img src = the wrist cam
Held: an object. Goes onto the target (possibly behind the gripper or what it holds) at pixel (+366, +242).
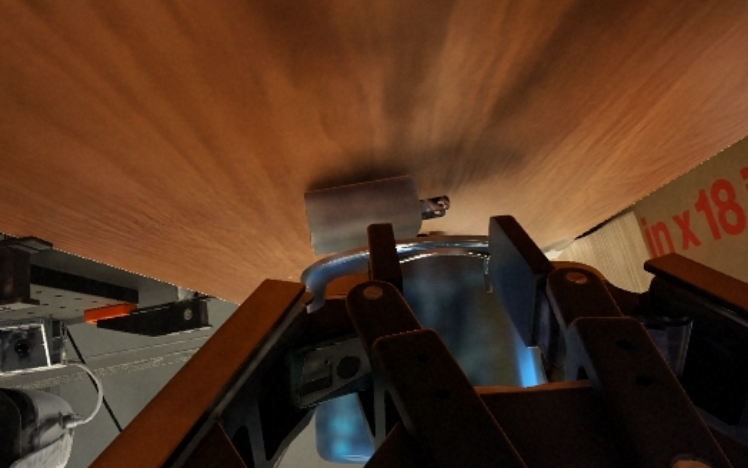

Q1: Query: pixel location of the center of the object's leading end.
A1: (416, 269)
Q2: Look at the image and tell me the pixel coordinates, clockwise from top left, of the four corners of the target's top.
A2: (310, 245), (423, 225), (415, 240), (314, 257)
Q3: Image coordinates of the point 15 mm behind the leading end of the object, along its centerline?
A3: (420, 305)
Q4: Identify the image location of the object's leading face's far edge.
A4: (416, 292)
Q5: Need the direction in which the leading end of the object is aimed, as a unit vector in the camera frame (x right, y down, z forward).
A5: [-0.08, -0.93, 0.37]
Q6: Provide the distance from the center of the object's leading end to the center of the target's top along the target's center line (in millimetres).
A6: 17 mm
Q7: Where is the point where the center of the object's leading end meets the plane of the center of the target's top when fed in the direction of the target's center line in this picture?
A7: (408, 231)
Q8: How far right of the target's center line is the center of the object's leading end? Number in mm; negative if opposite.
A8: 19
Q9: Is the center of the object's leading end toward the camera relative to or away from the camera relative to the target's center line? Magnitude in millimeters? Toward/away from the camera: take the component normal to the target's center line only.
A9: Can't tell exactly from this view: somewhere between 9 mm toward and 5 mm away. A closer look or another angle would help.
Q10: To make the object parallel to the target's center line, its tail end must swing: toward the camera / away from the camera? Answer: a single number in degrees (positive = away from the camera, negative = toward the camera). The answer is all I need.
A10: 6
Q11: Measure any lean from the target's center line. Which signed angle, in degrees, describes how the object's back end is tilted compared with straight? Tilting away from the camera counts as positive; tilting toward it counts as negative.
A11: -6°
